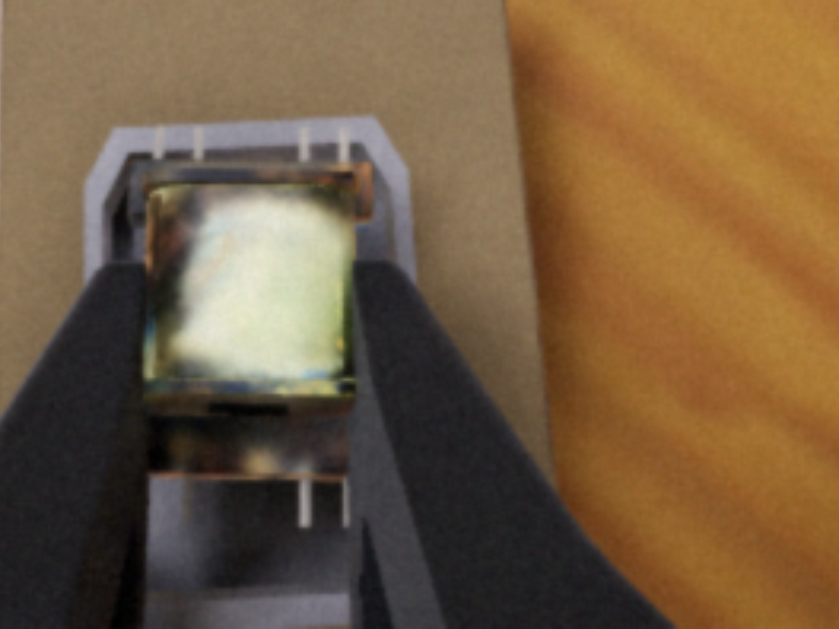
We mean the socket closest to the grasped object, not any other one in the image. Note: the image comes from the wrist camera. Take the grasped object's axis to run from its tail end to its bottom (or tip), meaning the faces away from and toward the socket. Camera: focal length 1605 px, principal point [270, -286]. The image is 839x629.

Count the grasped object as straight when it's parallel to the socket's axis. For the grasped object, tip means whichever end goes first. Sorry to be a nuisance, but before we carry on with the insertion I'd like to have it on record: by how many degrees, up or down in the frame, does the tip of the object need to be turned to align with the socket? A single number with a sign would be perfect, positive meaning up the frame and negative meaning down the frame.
+7°
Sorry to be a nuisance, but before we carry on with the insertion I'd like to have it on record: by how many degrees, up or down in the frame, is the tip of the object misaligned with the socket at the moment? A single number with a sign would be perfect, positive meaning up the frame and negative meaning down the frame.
-7°
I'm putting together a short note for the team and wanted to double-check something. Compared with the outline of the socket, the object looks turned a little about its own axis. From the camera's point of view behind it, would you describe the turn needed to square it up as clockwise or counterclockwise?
Counterclockwise
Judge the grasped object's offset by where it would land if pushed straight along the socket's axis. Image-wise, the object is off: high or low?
High
